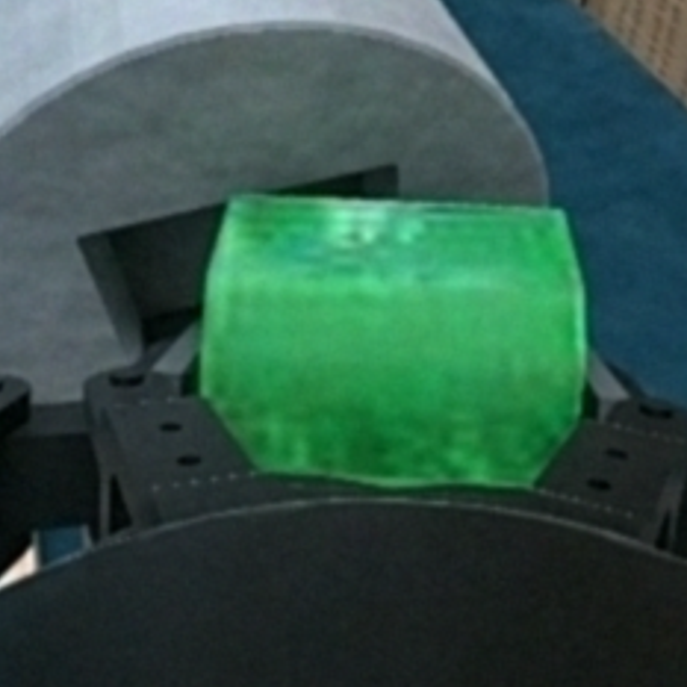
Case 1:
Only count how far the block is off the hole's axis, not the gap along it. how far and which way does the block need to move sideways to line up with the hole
24 mm left

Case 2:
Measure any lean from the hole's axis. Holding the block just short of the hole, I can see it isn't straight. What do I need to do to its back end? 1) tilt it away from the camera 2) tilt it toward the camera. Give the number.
1

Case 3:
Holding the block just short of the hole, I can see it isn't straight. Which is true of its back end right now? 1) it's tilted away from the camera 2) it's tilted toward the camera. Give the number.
2

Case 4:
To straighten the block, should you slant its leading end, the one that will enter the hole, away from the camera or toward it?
toward

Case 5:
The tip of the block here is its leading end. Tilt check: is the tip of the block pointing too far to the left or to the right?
right

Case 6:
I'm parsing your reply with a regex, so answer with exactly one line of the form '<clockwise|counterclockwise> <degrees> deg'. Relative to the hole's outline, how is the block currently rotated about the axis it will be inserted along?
clockwise 6 deg

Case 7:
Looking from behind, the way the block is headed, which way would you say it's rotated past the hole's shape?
Clockwise.
